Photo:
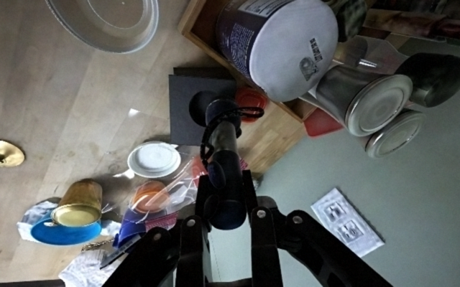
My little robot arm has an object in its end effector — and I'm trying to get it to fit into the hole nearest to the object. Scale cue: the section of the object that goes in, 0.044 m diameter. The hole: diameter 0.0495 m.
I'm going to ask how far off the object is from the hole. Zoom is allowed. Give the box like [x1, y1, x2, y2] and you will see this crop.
[110, 0, 320, 210]
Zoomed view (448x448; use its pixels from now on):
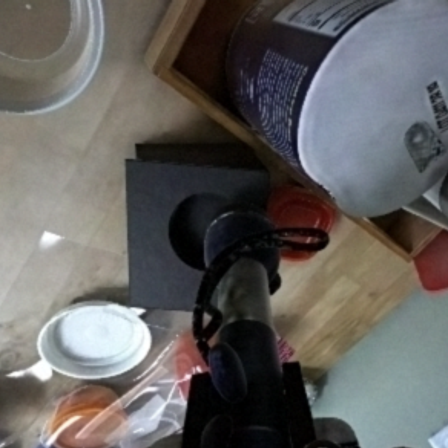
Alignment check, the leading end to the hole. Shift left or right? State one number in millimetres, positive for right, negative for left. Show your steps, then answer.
Leading end at [241, 234], hole at [207, 233]
Gap along the axis ≈ 7.4 mm
Pushed straight in, it lands at [241, 232]
Its miss has a component of 33.9 px right
Scale that way ≈ 1.6 px/mm
Offset = 33.9 / 1.6 = 21.2 mm
Answer: -21.2
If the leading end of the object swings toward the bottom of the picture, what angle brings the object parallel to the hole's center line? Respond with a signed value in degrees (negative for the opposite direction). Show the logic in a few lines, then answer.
Leading end at [241, 234]
50 mm back along its center line: [243, 281]
If it were straight, that would be at [239, 251]
The difference has a component of 31.5 px toward the bottom of the picture
At about 1.94 px/mm, that's 31.5 / 1.94 = 16.2 mm
Its rear end leans asin(16.2 / 50) = 19° that way, so its leading end points toward the top of the picture
Answer: 19
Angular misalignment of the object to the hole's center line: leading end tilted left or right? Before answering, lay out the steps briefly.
Leading end at [241, 234]
50 mm back along its center line: [243, 281]
If it were straight, that would be at [239, 251]
The difference has a component of 4.3 px right
At about 2.0 px/mm, that's 4.3 / 2.0 = 2.2 mm
Its rear end leans asin(2.2 / 50) = 3° that way, so its leading end points left
Answer: left
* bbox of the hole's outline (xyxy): [168, 192, 247, 271]
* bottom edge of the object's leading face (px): [241, 263]
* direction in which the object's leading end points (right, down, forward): [-0.05, -0.63, 0.78]
